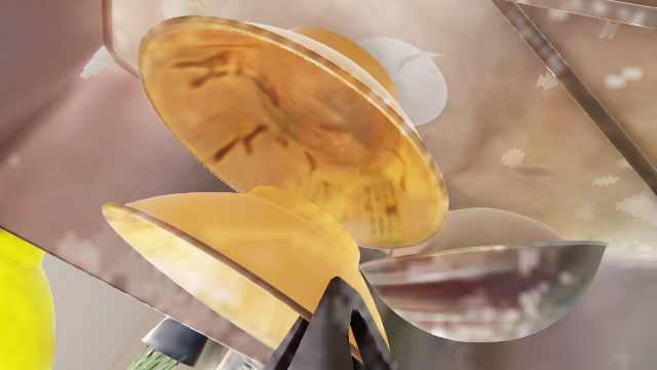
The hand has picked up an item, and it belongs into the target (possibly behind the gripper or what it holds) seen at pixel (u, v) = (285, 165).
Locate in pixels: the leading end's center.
(303, 229)
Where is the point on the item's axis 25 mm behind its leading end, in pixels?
(280, 263)
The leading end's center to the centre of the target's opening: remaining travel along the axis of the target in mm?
31 mm
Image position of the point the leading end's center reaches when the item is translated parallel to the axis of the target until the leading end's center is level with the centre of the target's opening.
(325, 188)
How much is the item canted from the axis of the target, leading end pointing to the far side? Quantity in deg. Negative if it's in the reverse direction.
3.4
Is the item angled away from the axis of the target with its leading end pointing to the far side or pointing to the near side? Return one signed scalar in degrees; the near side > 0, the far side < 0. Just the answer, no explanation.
-3.4
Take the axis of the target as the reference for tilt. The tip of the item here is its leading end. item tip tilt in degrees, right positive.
4.9
